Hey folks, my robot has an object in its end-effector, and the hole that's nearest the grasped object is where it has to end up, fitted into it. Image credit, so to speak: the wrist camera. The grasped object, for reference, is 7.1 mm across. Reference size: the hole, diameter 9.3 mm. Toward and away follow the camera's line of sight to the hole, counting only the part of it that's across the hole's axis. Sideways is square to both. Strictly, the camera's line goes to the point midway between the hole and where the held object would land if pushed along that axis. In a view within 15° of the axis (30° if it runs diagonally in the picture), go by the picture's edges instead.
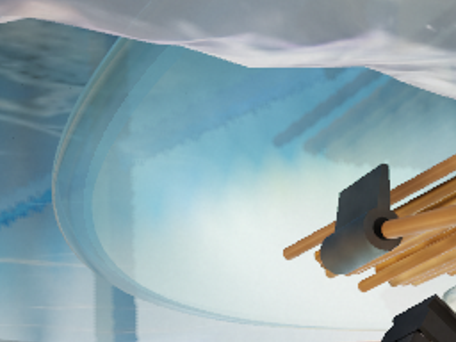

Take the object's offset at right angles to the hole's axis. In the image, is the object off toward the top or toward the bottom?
Bottom

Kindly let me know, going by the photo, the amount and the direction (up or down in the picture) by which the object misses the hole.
Down, 1.6 mm

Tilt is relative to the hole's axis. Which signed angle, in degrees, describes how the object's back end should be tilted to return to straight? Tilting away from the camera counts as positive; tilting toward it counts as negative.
+10.6°

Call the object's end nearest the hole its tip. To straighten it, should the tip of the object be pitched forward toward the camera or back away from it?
The tip should be pitched forward toward the camera.

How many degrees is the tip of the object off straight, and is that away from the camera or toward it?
10.6°, away from the camera

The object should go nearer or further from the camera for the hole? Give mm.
Further, 2.9 mm.

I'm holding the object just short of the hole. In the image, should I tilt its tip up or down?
Down

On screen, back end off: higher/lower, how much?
Lower, 6.8°

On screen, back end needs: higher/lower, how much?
Higher, 6.8°
